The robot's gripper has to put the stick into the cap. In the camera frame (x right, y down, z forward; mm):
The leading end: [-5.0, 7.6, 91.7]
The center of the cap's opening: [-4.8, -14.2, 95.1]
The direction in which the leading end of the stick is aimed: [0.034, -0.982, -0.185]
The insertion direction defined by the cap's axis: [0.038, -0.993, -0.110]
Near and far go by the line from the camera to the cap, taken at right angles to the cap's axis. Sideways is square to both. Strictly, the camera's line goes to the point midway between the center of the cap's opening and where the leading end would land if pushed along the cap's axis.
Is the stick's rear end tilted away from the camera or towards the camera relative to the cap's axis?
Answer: away

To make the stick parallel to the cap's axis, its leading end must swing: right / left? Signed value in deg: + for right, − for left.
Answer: 0

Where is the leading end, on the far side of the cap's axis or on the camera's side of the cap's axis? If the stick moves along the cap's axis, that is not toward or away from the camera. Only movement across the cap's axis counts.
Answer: camera's side
